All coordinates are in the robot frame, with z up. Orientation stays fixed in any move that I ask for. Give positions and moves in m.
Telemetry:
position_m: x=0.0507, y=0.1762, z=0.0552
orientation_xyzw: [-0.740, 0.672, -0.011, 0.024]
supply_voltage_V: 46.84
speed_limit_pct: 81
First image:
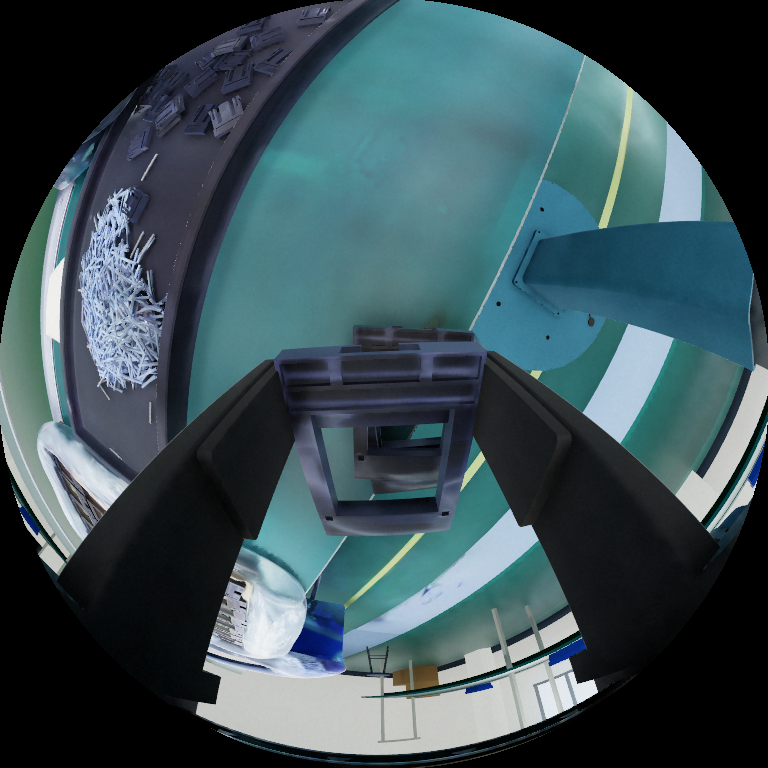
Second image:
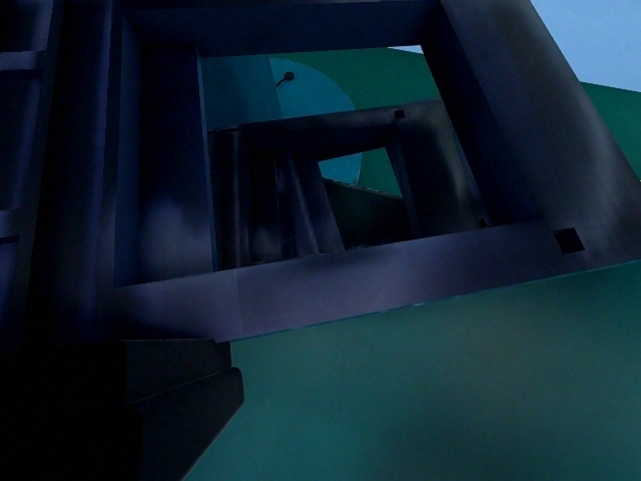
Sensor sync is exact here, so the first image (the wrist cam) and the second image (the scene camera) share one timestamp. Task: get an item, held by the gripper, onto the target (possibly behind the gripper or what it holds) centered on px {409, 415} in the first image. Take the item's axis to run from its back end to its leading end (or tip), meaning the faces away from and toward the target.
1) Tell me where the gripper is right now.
x=0.0507, y=0.1762, z=0.0552
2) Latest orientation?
[-0.740, 0.672, -0.011, 0.024]
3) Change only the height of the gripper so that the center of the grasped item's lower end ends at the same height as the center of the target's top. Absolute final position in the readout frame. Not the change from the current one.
x=0.0507, y=0.1762, z=0.0177
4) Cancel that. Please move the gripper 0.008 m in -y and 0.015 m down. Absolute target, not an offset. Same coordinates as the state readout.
x=0.0507, y=0.1682, z=0.0402
